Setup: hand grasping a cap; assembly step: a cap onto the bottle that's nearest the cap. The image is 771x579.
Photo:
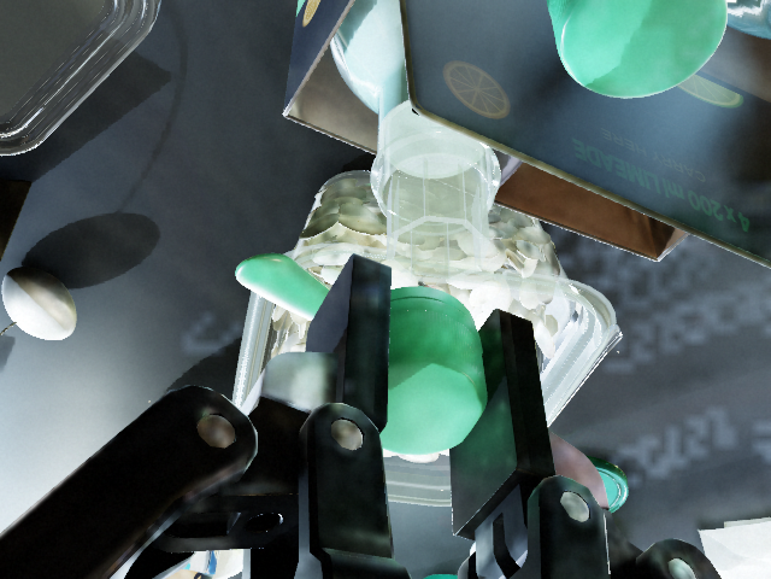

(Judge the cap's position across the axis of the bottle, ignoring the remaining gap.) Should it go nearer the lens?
Yes
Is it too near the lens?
No
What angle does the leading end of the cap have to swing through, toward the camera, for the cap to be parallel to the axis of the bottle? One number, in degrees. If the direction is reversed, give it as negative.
14
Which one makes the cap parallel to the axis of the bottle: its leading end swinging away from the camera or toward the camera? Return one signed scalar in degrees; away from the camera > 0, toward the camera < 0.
-14
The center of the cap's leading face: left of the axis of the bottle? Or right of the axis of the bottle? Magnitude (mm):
Left, 5 mm
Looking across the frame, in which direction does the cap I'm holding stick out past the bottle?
To the left.
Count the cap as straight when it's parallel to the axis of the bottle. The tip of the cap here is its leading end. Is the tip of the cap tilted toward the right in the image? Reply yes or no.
no
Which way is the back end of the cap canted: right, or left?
It's canted right.
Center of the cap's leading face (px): x=412, y=337
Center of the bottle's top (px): x=437, y=251
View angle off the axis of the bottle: 49 deg
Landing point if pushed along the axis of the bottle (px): x=412, y=281
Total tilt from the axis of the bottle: 14 deg
